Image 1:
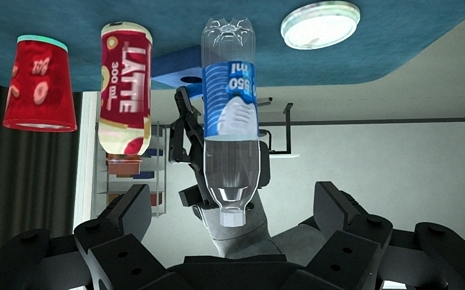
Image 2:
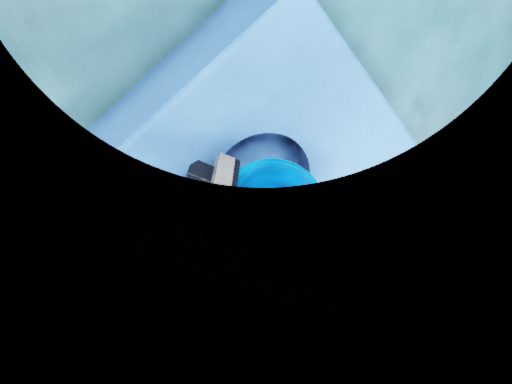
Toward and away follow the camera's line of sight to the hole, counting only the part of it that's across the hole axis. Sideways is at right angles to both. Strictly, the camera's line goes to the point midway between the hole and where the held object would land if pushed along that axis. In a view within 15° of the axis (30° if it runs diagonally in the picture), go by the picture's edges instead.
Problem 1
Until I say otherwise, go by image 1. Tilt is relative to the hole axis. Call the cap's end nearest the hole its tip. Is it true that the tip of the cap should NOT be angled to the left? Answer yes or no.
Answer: yes

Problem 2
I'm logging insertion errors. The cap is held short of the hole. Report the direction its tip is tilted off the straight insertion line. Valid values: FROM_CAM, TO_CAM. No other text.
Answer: TO_CAM

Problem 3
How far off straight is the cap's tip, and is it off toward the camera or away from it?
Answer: 2°, toward the camera

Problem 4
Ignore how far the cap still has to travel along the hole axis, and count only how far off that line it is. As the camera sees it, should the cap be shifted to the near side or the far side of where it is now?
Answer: the far side
